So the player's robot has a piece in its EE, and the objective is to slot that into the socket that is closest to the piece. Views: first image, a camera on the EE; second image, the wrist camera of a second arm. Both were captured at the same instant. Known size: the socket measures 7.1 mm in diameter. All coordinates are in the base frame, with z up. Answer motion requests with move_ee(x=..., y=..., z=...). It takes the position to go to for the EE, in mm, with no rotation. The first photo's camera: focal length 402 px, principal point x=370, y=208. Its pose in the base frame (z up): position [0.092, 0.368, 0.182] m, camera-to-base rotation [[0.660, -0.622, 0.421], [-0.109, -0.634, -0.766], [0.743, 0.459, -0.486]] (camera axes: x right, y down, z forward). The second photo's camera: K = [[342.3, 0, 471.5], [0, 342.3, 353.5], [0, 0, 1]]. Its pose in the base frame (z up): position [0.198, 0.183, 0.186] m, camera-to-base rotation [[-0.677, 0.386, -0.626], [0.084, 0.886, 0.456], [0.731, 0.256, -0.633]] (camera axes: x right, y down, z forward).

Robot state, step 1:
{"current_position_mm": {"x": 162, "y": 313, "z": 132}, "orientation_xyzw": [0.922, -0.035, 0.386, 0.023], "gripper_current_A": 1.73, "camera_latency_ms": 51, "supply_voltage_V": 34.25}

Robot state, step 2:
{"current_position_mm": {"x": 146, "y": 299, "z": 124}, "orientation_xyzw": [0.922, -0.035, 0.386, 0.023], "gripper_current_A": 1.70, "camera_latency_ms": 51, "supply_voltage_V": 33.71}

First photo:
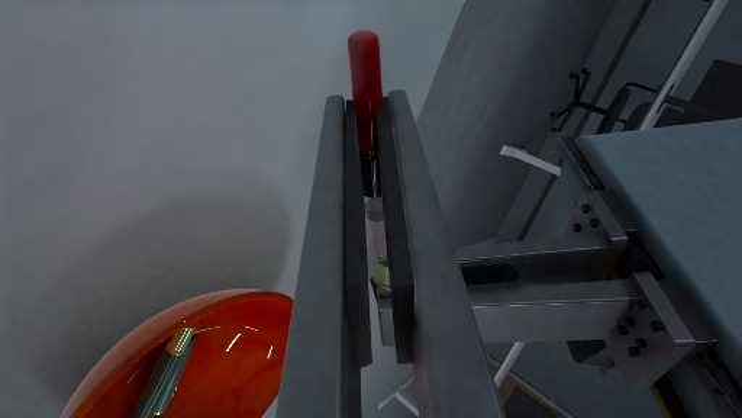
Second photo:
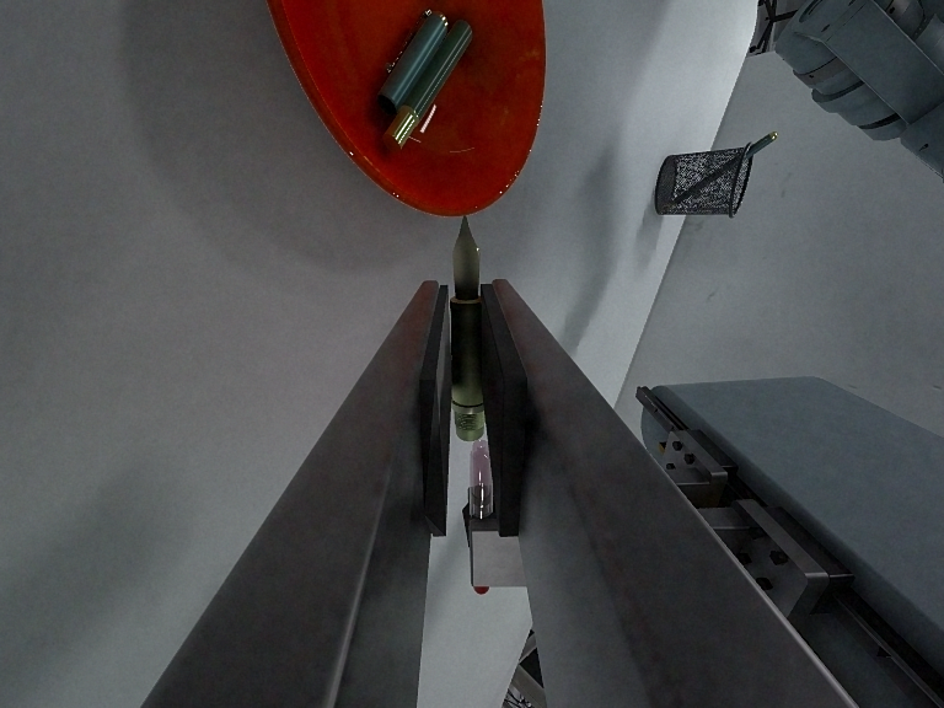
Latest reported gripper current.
1.70 A
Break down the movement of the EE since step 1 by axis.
{"x": -16, "y": -14, "z": -8}
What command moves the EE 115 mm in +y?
move_ee(x=146, y=414, z=124)
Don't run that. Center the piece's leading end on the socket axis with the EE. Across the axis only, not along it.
move_ee(x=150, y=299, z=123)
